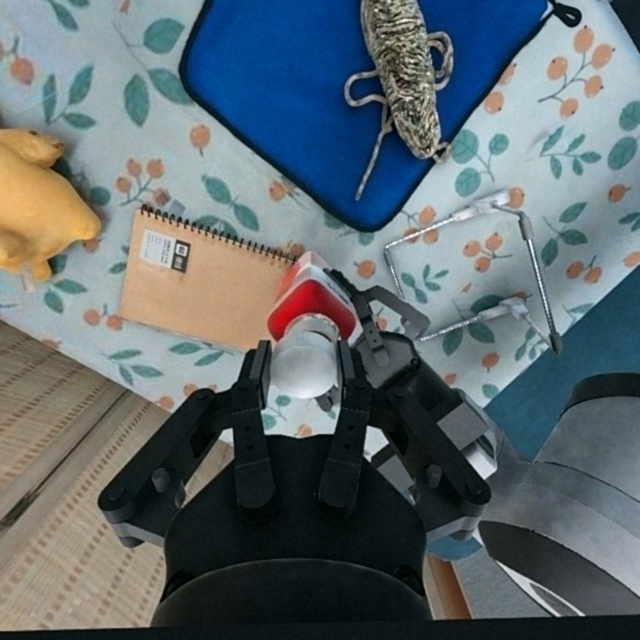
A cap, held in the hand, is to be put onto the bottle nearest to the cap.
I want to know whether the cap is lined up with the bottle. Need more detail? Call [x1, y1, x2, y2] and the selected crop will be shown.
[240, 290, 360, 410]
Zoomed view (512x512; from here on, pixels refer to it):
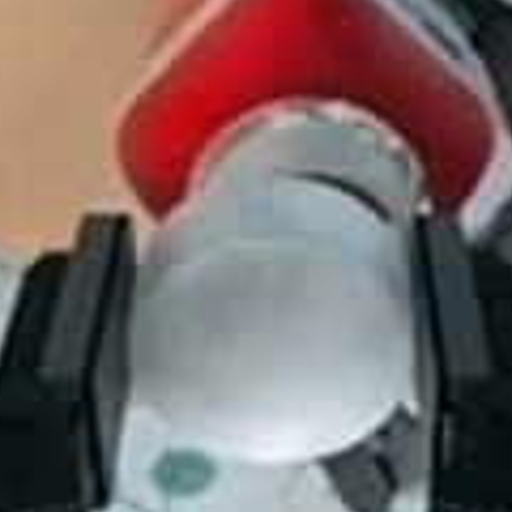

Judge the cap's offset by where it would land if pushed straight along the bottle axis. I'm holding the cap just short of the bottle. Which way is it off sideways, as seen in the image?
Left.

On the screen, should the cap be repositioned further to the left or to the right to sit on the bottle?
It should be repositioned further to the right.

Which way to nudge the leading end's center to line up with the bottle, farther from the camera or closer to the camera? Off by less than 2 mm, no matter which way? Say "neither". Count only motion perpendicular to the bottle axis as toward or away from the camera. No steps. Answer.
neither

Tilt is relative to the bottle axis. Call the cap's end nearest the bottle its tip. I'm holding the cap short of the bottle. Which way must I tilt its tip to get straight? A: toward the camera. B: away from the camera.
B

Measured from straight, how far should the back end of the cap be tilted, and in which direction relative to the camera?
9.6°, toward the camera
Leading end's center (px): (274, 288)
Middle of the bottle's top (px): (308, 262)
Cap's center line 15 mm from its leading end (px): (271, 355)
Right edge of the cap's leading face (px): (410, 289)
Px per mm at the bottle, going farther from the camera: 5.8
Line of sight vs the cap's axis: 38.1°
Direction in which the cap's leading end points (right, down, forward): [-0.02, -0.52, 0.85]
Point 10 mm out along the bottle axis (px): (309, 293)
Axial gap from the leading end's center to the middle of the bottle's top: 7.5 mm
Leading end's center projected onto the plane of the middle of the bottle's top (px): (274, 265)
